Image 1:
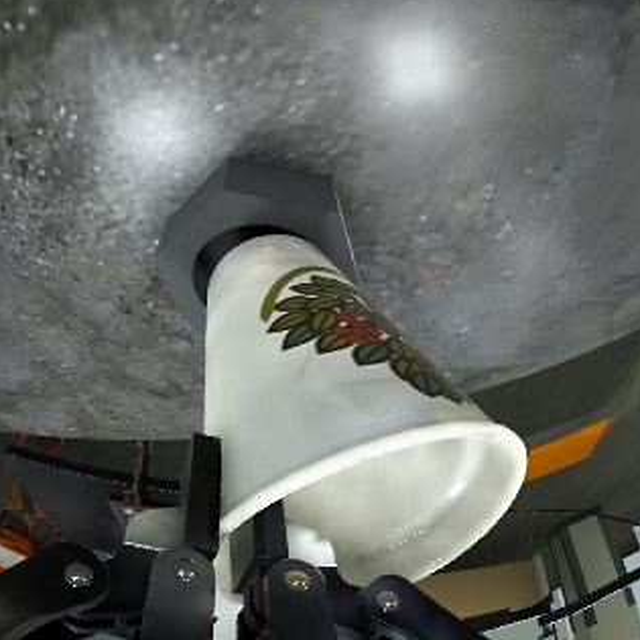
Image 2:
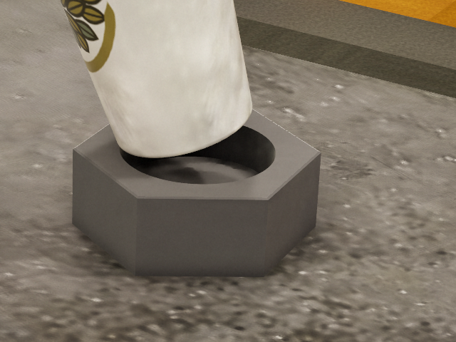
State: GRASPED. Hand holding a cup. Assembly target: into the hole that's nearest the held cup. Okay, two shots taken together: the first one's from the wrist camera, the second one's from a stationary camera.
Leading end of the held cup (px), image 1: (271, 291)
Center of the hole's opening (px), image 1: (259, 281)
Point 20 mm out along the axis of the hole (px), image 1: (258, 307)
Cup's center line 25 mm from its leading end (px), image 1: (281, 317)
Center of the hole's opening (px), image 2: (197, 149)
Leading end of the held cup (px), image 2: (185, 126)
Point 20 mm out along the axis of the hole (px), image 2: (199, 110)
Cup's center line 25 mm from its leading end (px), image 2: (171, 78)
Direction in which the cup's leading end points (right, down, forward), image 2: [0.25, 0.87, 0.43]
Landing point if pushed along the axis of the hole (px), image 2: (184, 146)
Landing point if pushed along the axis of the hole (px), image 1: (271, 278)

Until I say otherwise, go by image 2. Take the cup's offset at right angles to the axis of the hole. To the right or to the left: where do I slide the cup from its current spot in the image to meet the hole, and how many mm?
To the right, 6.0 mm

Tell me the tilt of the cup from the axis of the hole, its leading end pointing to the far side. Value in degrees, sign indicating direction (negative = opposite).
1

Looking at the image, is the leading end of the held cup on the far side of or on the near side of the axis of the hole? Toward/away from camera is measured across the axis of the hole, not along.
Far side

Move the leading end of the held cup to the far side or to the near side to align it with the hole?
Near side

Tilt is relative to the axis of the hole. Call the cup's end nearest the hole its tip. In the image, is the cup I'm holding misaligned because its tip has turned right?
Yes

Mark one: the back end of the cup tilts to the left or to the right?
left
